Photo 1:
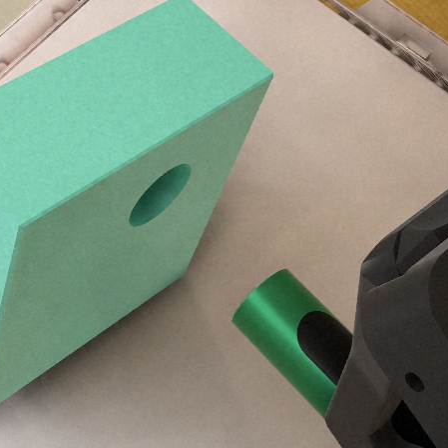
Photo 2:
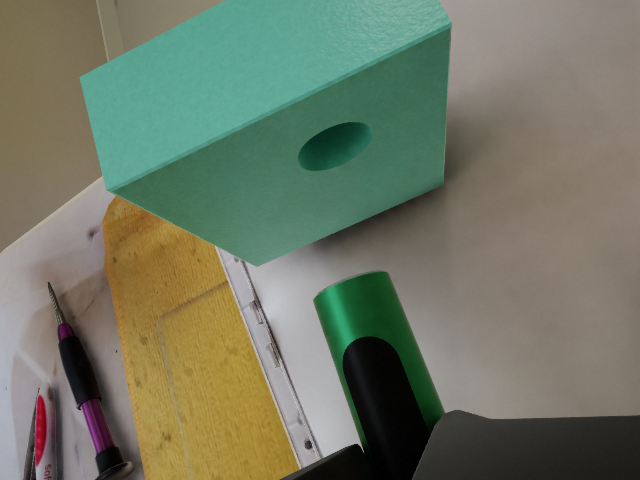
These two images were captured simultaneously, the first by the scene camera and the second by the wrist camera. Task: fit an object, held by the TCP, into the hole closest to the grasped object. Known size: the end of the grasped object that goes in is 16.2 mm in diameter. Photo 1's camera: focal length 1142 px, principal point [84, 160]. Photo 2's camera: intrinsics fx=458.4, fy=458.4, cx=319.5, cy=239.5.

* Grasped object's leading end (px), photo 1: [257, 294]
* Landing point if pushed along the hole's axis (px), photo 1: [145, 183]
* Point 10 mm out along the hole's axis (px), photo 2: [350, 182]
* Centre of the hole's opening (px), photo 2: [335, 147]
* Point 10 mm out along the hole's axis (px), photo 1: [190, 225]

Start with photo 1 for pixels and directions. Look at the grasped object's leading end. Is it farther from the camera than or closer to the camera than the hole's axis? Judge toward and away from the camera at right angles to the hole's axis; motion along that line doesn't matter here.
Closer

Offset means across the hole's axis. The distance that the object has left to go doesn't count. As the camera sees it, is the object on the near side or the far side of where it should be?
the near side

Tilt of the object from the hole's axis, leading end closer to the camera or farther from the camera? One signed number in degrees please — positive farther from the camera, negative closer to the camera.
1

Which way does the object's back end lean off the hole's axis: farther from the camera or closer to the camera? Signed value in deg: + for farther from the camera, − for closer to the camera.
-1
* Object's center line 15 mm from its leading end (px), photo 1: [309, 346]
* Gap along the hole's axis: 34.4 mm

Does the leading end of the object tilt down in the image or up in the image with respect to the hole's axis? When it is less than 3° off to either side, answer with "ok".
ok

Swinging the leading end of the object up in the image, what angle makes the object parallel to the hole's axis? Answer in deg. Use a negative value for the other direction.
-1
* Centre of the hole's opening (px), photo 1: [160, 195]
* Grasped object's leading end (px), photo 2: [349, 284]
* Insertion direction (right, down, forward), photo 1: [-0.65, -0.66, 0.38]
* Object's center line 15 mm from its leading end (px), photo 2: [377, 358]
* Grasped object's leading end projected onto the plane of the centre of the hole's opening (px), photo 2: [292, 142]
